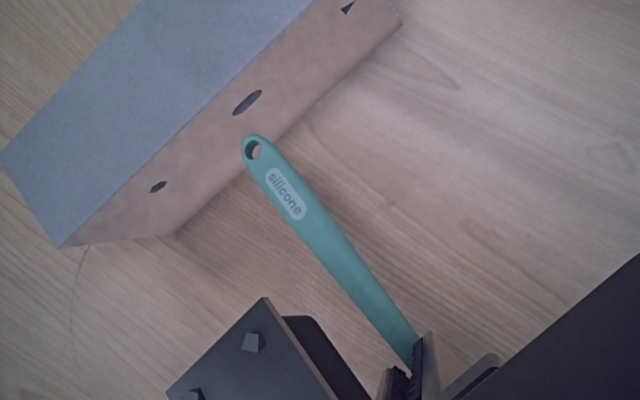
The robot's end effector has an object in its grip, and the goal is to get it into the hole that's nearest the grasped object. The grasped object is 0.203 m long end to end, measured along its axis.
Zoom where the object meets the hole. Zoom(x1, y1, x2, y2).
zoom(150, 10, 360, 220)
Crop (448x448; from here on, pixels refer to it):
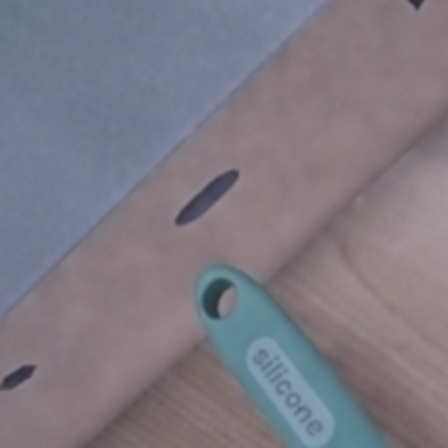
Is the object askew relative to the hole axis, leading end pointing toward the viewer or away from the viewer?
Away
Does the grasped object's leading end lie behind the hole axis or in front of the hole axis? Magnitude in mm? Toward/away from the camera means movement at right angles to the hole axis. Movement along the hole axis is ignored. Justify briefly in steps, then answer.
Leading end at [205, 273], hole at [207, 198]
Gap along the axis ≈ 13.6 mm
Pushed straight in, it lands at [163, 218]
Its miss has a component of 10.4 px toward the viewer
Scale that way ≈ 2.06 px/mm
Offset = 10.4 / 2.06 = 5.0 mm
Answer: 5.0 mm in front
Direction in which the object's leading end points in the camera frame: [-0.57, -0.70, 0.43]
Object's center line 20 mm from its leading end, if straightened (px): [268, 357]
